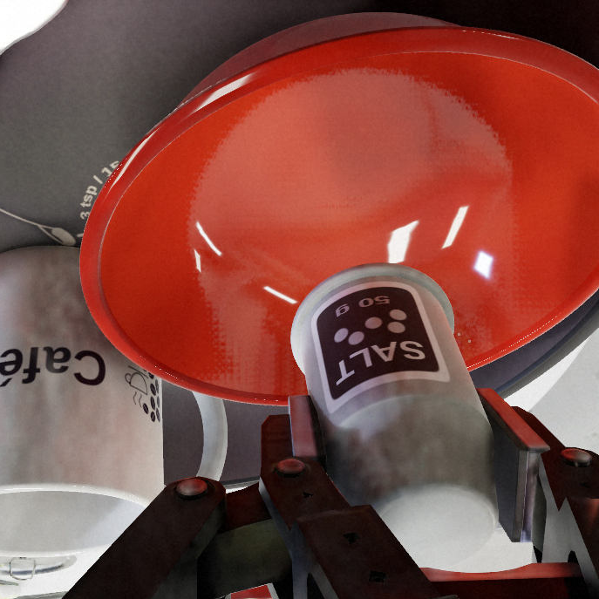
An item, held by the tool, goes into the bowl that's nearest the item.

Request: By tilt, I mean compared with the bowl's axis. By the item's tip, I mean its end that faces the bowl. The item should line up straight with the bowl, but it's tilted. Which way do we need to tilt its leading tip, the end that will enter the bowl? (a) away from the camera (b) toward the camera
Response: b
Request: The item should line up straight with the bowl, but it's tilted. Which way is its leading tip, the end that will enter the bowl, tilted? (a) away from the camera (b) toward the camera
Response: a
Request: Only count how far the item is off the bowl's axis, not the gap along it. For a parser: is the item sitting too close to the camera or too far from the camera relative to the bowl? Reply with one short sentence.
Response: It is too far from the camera.
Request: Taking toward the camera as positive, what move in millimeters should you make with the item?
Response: 1.2 mm
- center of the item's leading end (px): [370, 330]
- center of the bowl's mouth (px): [359, 285]
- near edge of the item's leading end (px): [354, 263]
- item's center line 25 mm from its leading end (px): [386, 386]
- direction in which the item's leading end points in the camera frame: [-0.03, -0.58, 0.82]
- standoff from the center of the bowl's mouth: 0.0154 m
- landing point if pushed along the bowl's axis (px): [361, 287]
